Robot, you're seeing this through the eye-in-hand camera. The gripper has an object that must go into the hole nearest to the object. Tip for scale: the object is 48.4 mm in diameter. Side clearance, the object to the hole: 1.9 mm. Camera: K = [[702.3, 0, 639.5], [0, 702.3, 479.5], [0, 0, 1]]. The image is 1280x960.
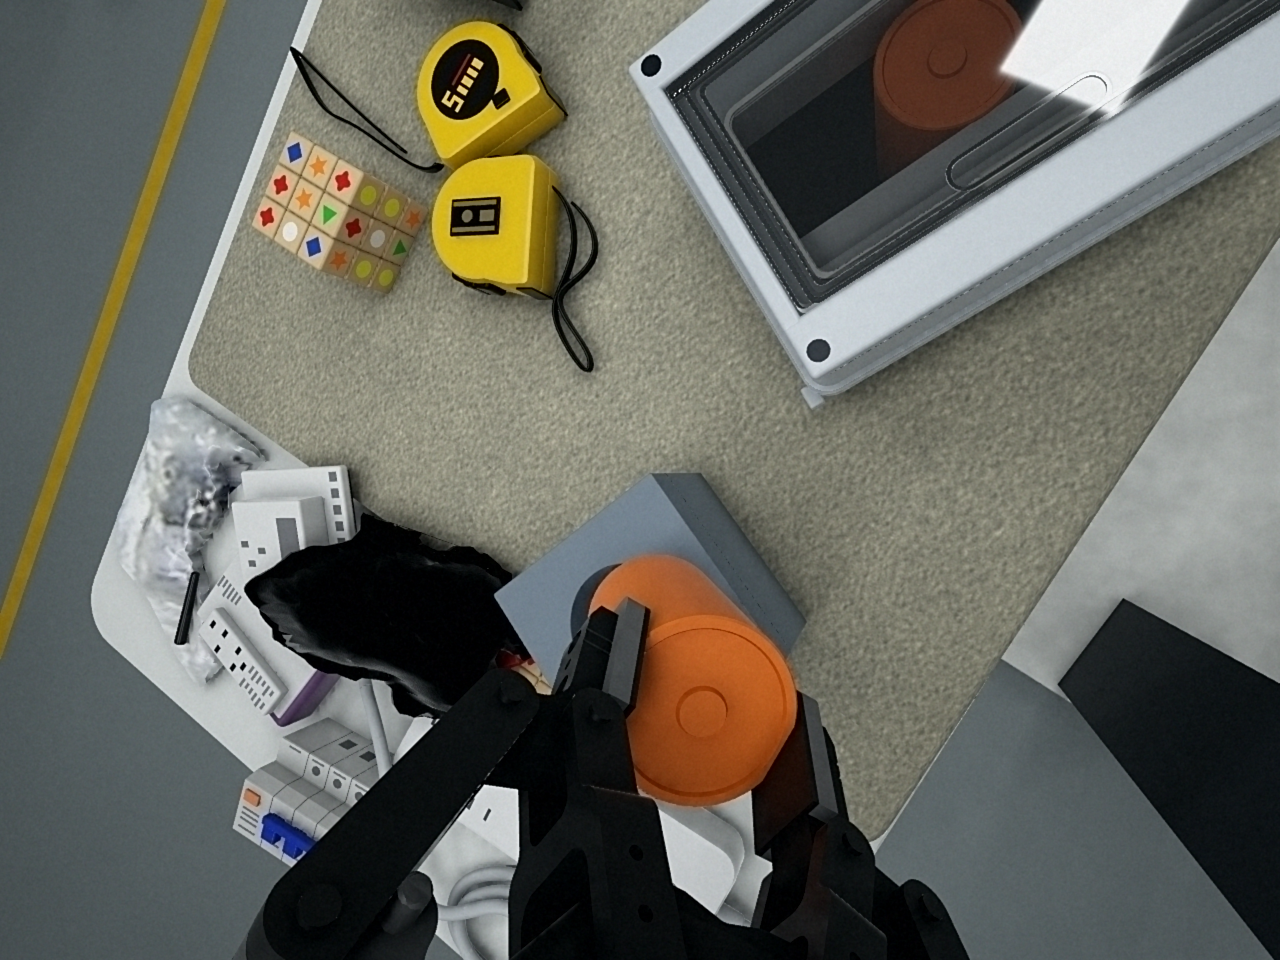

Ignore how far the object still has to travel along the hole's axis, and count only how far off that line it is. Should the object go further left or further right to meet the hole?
left

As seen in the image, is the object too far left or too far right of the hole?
Too far right

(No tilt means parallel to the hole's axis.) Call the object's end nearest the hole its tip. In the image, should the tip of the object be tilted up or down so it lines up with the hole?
down

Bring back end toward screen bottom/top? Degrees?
Toward screen top, 4°

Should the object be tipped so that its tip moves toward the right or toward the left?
Its tip should move toward the right.

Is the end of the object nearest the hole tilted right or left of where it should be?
left

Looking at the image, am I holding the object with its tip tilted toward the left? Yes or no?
Yes

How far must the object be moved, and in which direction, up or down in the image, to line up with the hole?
10.9 mm down

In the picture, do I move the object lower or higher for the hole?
Move it lower in the picture.

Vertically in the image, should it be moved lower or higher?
Lower
